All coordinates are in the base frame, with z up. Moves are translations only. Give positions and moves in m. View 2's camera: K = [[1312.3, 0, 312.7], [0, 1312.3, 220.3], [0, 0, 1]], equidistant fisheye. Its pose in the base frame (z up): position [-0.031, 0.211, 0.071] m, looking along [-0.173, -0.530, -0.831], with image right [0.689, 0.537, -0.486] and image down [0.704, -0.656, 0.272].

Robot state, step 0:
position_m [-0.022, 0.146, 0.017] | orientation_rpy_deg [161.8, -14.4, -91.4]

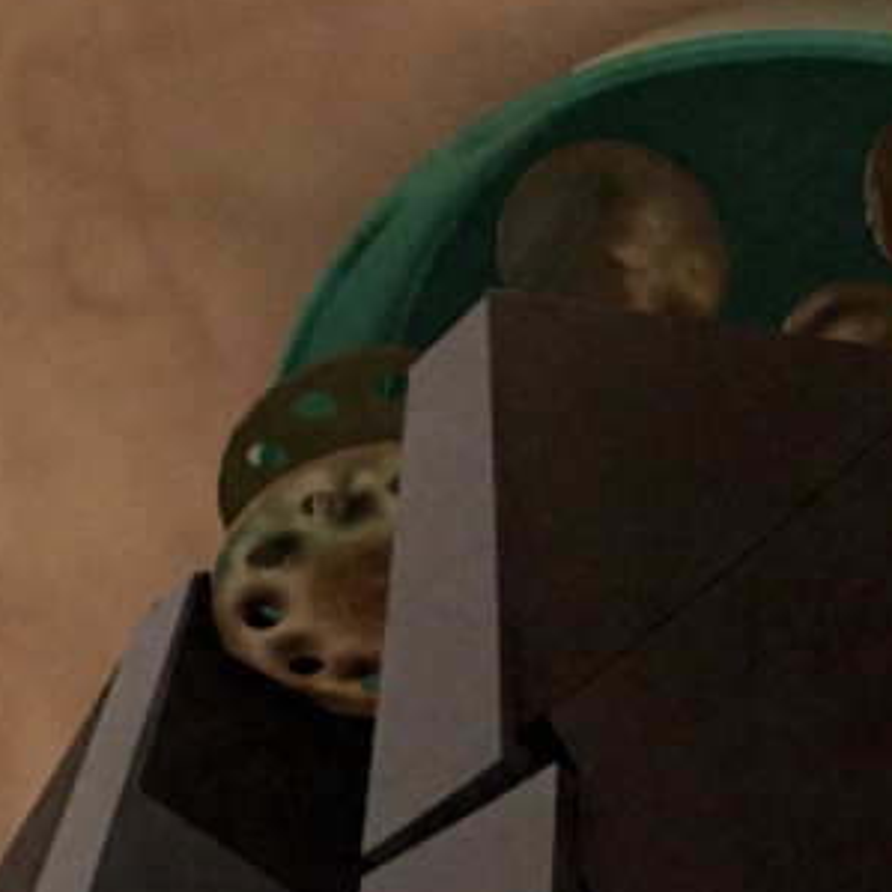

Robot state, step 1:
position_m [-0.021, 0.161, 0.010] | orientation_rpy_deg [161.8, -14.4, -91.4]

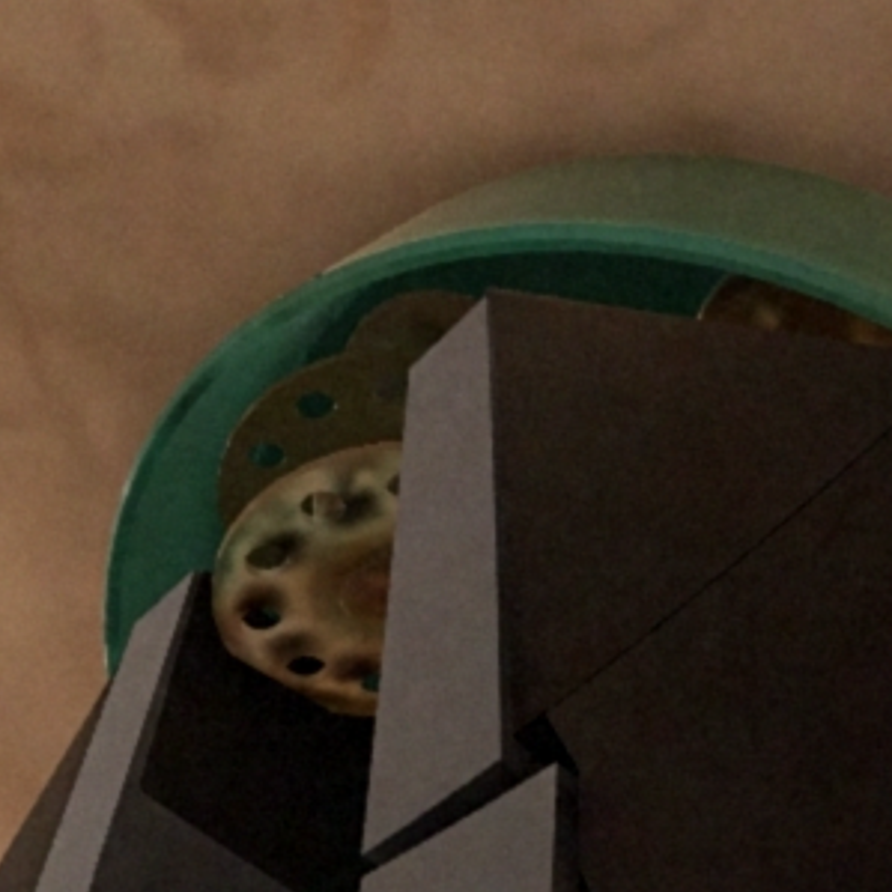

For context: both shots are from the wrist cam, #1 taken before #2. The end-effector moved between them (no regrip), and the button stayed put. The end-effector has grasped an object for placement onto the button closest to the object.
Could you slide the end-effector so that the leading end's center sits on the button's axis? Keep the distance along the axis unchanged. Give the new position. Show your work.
Now at [-0.021, 0.161, 0.010]
Move by [-0.001, -0.003, 0.000]
x: -0.021 - 0.001 = -0.022
y: 0.161 - 0.003 = 0.158
z: 0.010 + 0.000 = 0.010
Final answer: [-0.022, 0.158, 0.010]

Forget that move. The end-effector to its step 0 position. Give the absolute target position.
[-0.022, 0.146, 0.017]
